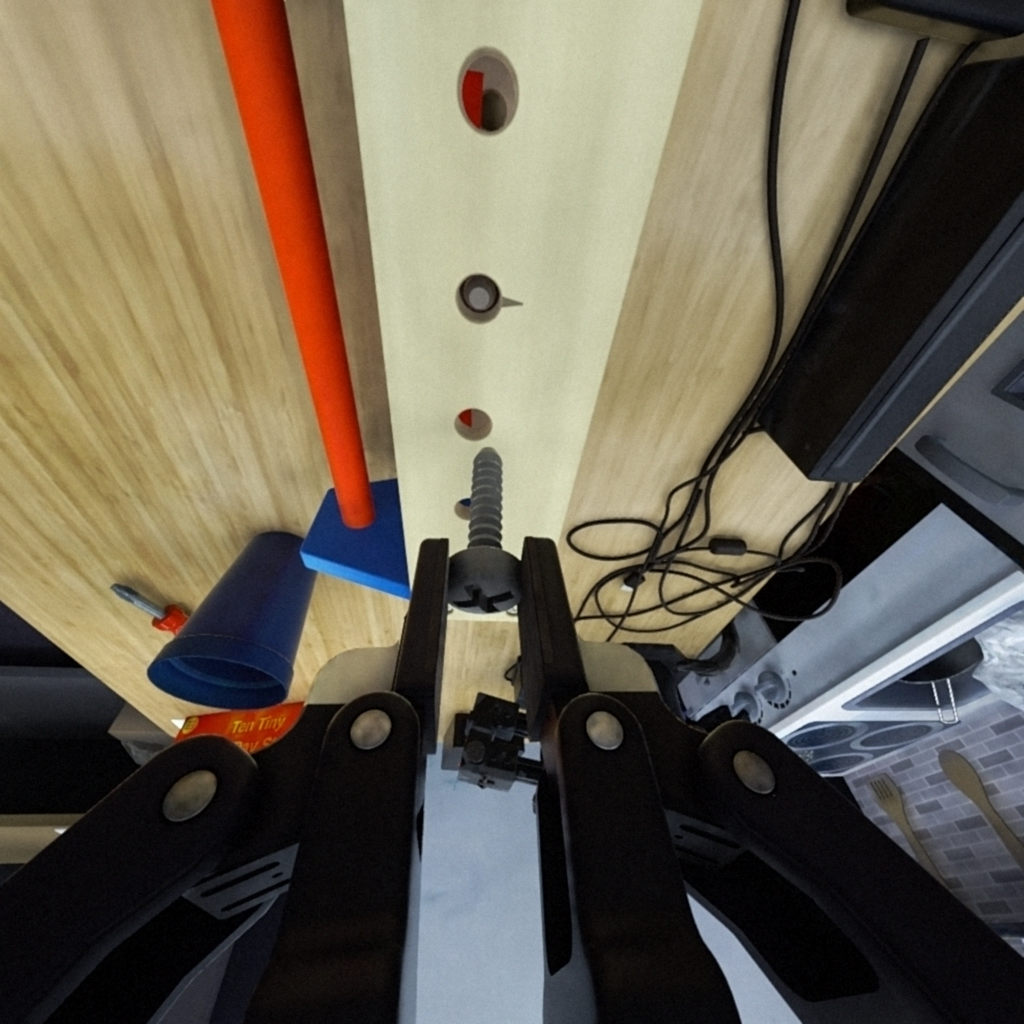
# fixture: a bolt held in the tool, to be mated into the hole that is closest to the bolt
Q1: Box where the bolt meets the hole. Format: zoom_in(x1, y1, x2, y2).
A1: zoom_in(420, 370, 600, 550)
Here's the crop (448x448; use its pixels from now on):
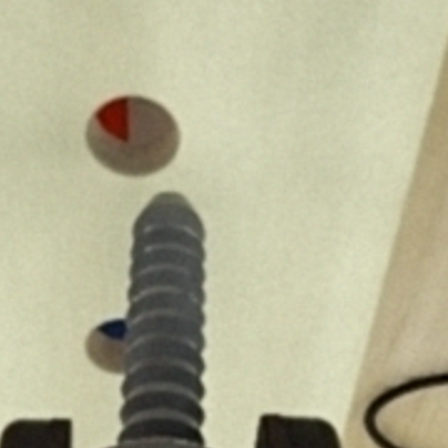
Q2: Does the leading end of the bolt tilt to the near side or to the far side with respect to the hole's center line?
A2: near side
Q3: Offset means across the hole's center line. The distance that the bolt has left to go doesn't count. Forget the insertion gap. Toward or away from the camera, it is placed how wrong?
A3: Too much toward the camera
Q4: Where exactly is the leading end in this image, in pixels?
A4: [169, 207]
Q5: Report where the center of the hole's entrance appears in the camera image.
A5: [133, 137]
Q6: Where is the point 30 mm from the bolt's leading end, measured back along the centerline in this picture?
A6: [162, 400]
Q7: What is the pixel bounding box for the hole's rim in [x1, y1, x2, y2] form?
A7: [89, 98, 177, 174]
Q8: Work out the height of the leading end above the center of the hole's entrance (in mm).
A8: 18.7 mm
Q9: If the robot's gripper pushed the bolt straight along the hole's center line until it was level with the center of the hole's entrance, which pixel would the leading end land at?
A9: [171, 129]
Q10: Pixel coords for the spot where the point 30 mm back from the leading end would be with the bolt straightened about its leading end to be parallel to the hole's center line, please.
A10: [166, 376]
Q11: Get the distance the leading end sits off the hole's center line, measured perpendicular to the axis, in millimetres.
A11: 5.5 mm
